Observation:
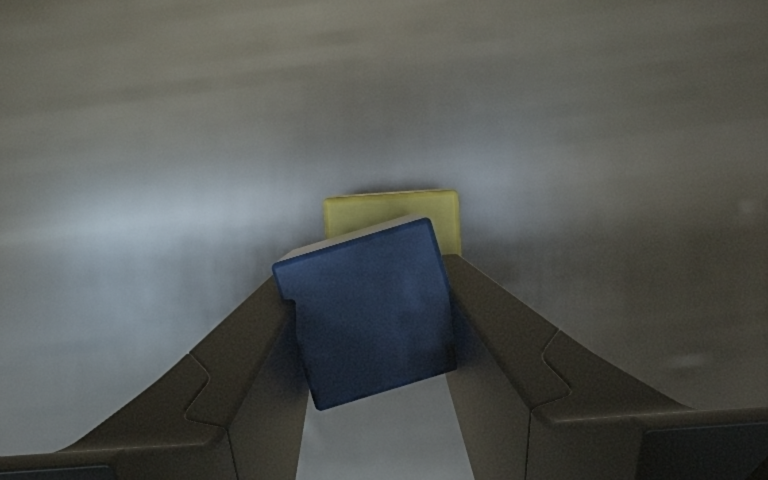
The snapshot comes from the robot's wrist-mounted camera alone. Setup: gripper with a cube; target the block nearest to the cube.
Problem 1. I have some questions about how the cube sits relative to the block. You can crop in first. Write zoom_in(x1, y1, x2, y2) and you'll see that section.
zoom_in(250, 70, 590, 410)
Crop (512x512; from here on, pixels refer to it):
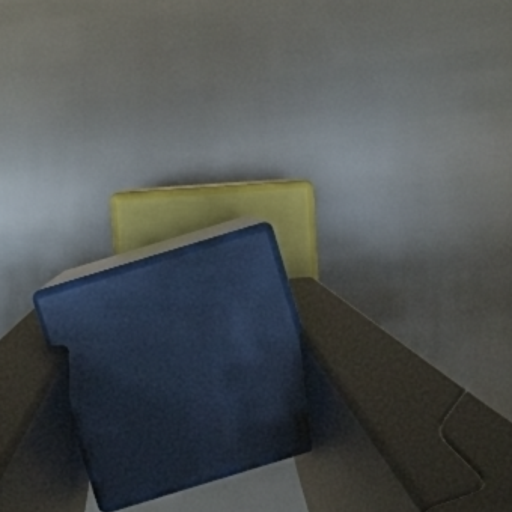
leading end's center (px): [183, 333]
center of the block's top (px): [218, 288]
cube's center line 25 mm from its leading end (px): [184, 368]
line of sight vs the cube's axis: 8°
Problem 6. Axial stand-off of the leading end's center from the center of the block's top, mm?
Unclear when looking along the axis: roughly 1 to 16 mm. A look from the side would settle it.
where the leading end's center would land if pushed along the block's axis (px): [183, 325]
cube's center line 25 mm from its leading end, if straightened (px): [183, 371]
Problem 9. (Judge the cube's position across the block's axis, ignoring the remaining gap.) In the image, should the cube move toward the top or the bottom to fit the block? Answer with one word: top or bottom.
top
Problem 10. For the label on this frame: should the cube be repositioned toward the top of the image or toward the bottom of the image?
Top
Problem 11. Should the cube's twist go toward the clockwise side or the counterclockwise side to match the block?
clockwise
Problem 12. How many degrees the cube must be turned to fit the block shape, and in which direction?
13° clockwise
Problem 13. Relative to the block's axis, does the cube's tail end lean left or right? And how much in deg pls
0°
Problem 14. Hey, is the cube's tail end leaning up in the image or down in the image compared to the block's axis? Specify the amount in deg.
up, 1°
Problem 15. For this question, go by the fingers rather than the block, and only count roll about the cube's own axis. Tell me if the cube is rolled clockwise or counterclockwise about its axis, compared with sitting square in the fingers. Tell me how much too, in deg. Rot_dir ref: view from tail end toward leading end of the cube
counterclockwise, 13°
